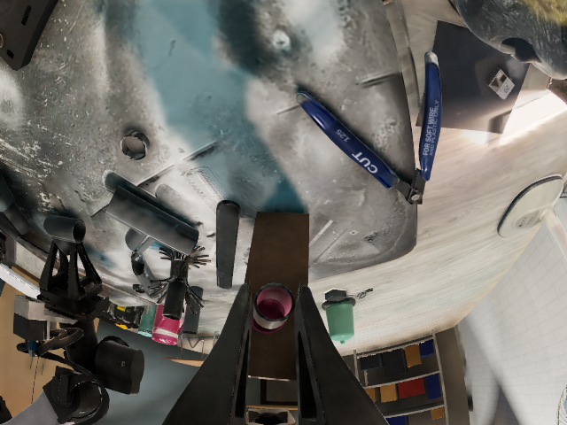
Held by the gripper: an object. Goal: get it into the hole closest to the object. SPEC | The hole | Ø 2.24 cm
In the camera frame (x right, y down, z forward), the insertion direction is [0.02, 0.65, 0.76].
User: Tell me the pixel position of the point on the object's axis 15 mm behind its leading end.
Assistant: [272, 306]
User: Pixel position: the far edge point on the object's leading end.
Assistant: [266, 296]
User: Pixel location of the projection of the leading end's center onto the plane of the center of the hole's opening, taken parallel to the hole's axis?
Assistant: [272, 324]
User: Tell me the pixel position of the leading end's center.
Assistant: [270, 312]
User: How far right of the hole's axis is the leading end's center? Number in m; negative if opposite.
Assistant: +0.0020
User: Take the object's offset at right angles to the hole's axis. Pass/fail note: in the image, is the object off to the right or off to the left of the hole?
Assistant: Off to the right
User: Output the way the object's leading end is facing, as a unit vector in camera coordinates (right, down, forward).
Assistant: [-0.13, 0.57, 0.81]
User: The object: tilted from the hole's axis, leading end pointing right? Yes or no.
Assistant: No
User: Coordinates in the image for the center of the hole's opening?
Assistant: [267, 315]
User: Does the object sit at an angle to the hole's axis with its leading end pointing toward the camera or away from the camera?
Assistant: Away
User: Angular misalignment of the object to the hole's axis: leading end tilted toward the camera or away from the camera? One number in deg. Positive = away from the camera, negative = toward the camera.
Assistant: +8
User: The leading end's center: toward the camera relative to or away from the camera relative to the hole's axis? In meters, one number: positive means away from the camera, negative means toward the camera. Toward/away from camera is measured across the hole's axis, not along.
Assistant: -0.0067
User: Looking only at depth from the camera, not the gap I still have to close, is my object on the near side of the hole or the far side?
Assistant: It's on the near side.
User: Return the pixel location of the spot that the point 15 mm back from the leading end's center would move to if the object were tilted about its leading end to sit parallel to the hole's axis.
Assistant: [268, 303]
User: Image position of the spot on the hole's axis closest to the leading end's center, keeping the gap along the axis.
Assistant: [263, 302]
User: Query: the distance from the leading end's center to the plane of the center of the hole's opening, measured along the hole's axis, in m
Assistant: 0.0259 m
